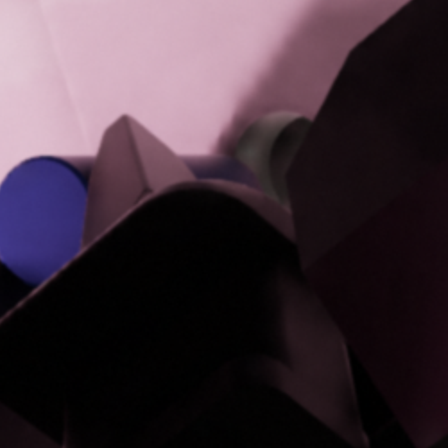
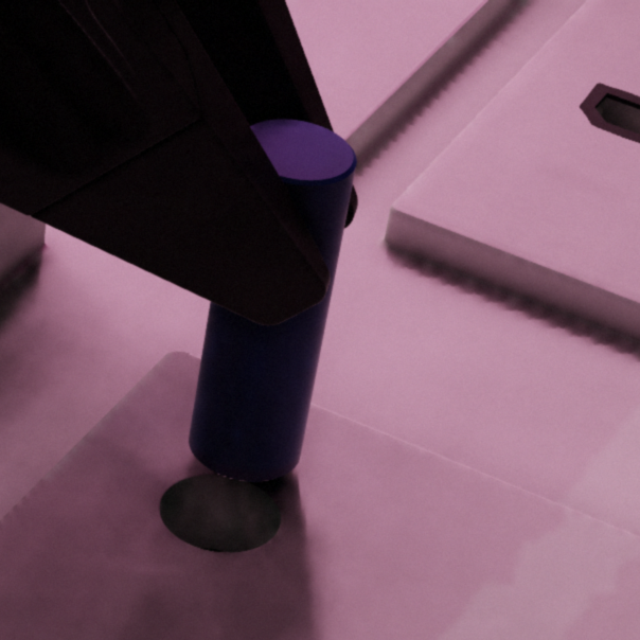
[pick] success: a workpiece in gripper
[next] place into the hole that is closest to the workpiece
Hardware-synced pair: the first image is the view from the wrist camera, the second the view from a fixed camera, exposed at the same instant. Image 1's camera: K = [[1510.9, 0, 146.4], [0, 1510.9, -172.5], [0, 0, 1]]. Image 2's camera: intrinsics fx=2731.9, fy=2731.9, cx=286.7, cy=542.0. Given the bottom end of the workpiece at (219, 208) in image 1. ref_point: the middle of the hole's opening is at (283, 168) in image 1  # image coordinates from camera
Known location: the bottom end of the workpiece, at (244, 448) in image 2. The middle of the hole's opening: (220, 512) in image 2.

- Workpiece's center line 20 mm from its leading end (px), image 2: (265, 333)
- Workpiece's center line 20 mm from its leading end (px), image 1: (155, 212)
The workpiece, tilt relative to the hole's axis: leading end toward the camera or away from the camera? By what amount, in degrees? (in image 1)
Toward, 1°
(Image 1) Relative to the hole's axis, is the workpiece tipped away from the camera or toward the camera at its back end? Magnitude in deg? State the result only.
Away, 1°
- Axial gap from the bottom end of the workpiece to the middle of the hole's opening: 3.6 mm
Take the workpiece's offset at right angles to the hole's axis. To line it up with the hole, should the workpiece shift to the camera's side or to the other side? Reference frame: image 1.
the camera's side
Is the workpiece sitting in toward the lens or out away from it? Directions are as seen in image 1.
out
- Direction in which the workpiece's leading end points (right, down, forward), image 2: [-0.15, 0.77, 0.62]
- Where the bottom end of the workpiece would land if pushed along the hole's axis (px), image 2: (241, 468)
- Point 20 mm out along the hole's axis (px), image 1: (227, 170)
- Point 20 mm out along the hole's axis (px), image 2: (237, 398)
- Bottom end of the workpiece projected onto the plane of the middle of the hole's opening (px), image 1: (229, 207)
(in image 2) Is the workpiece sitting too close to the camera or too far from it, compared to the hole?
Too far
